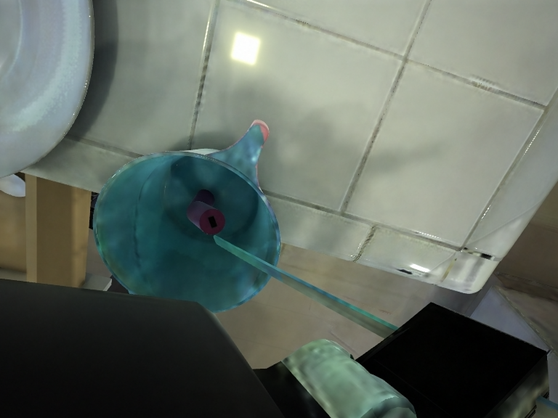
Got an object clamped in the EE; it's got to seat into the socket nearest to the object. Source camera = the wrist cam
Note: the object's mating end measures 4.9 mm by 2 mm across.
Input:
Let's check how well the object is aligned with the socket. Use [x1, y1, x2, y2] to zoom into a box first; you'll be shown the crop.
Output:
[160, 190, 260, 290]
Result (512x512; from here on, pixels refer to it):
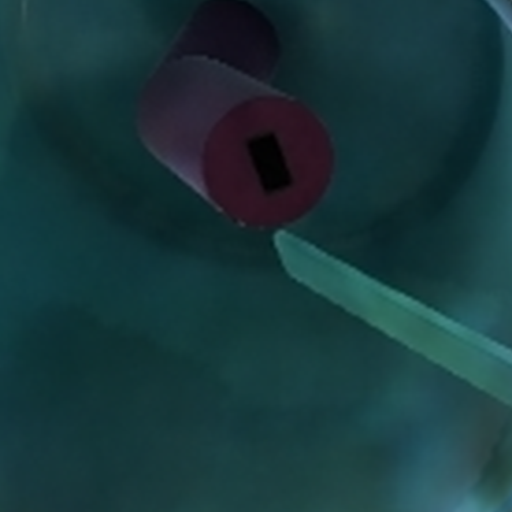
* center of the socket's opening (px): (269, 162)
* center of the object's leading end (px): (284, 251)
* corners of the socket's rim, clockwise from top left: (246, 142), (273, 131), (292, 182), (266, 194)
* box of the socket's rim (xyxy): [246, 131, 292, 194]
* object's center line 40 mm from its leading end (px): (468, 345)
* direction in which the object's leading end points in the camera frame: [-0.53, -0.11, 0.84]
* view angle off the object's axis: 24°
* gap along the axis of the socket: 7.8 mm
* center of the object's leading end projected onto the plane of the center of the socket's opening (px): (264, 235)
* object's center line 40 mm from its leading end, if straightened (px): (419, 361)

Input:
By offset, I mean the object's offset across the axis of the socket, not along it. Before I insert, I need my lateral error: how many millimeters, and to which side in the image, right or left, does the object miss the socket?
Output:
0.8 mm, left

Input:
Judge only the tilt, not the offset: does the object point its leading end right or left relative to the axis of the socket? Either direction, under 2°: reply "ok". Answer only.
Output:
left

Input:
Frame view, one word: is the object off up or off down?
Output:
down
